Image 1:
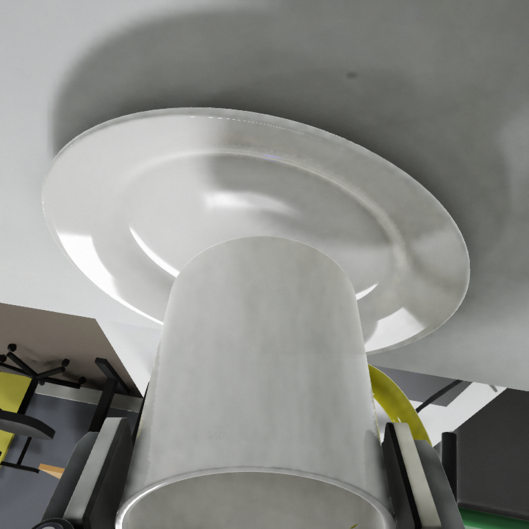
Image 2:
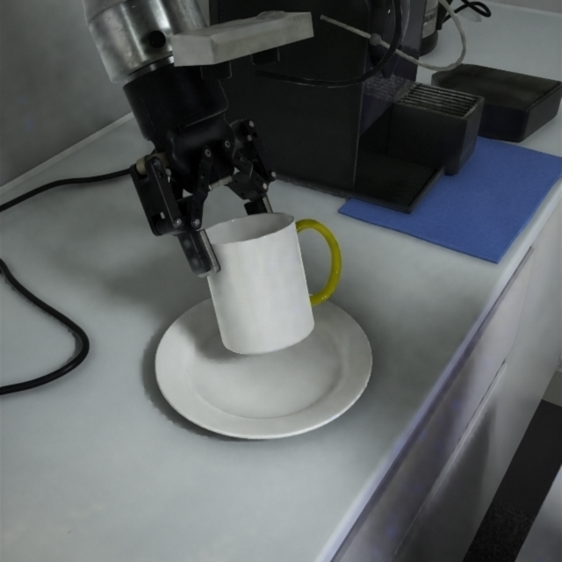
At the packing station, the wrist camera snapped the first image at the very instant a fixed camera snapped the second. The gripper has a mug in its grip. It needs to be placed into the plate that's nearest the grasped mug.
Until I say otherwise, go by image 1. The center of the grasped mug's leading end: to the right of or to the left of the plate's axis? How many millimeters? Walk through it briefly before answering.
Leading end at [263, 306], plate at [248, 274]
Gap along the axis ≈ 14.7 mm
Pushed straight in, it lands at [269, 277]
Its miss has a component of 20.9 px right
Scale that way ≈ 2.19 px/mm
Offset = 20.9 / 2.19 = 9.5 mm
So: 9.5 mm right
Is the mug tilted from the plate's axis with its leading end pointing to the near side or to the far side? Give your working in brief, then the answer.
If it were straight, the mug would be seen about 63° from end-on
It's seen about 44° from end-on
Its back end leans 63 - 44 = 19° to the near side, so its leading end points to the far side
So: Far side
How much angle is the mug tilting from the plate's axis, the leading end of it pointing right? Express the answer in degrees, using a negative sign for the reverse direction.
-7
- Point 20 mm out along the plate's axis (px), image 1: [239, 313]
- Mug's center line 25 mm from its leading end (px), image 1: [261, 349]
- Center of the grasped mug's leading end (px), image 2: [268, 334]
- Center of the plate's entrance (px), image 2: [263, 353]
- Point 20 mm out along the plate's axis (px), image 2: [262, 336]
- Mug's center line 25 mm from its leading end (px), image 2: [263, 308]
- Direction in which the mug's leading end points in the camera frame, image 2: [0.19, 0.93, 0.32]
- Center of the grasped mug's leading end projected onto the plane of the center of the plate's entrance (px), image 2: [269, 347]
